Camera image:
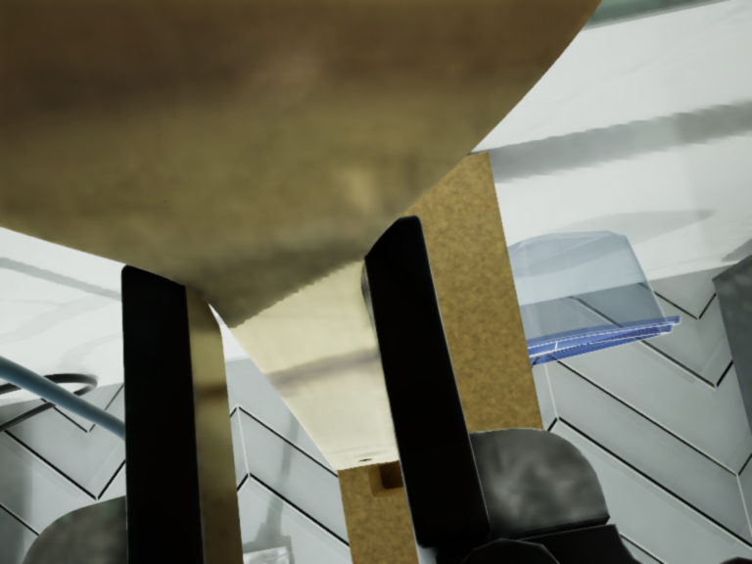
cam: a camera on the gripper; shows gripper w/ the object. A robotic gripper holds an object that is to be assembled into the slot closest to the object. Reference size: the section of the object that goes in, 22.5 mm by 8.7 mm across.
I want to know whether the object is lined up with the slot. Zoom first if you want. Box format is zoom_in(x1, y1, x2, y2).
zoom_in(290, 310, 520, 540)
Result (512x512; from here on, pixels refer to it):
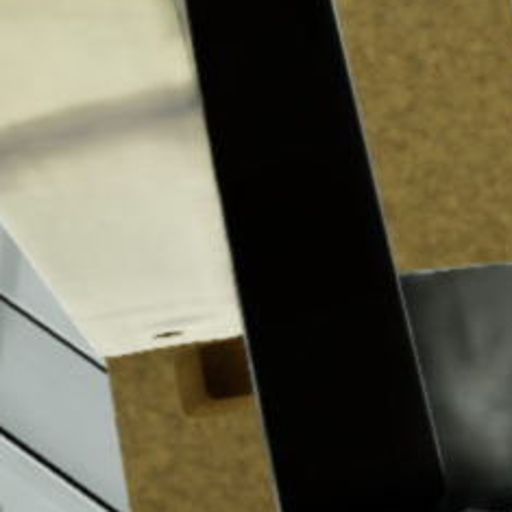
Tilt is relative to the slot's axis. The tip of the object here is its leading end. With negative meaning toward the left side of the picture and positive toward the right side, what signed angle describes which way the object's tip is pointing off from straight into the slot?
-4.0°
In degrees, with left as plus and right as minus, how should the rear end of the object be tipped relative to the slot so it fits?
+4.0°
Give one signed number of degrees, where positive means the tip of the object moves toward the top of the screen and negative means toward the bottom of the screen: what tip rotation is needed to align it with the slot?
9.8
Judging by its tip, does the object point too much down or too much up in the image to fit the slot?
down
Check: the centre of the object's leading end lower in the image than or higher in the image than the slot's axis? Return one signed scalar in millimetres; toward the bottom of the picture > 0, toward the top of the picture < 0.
-9.4
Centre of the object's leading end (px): x=169, y=318
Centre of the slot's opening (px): x=254, y=371
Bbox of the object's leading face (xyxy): [101, 284, 239, 355]
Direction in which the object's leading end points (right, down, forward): [0.04, 0.31, 0.95]
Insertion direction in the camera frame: [0.11, 0.14, 0.98]
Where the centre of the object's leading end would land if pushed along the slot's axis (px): x=192, y=310
